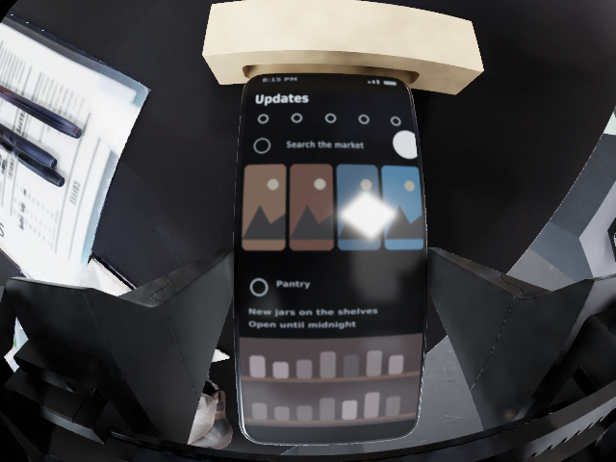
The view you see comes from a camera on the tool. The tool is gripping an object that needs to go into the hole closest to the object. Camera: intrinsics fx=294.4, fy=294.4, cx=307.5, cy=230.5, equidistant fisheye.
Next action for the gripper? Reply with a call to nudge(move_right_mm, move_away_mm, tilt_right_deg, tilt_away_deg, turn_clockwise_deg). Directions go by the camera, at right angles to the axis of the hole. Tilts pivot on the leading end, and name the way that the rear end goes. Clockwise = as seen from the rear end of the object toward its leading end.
nudge(1.9, -2.2, -1, 7, 1)
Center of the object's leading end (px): (328, 76)
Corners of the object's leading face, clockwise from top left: (253, 72), (401, 75), (396, 85), (256, 82)
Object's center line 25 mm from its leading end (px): (329, 123)
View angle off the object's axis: 54°
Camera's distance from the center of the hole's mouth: 13.8 cm
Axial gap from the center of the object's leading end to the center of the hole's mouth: 1.3 mm
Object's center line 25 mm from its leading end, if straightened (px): (329, 126)
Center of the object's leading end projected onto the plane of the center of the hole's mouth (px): (328, 73)
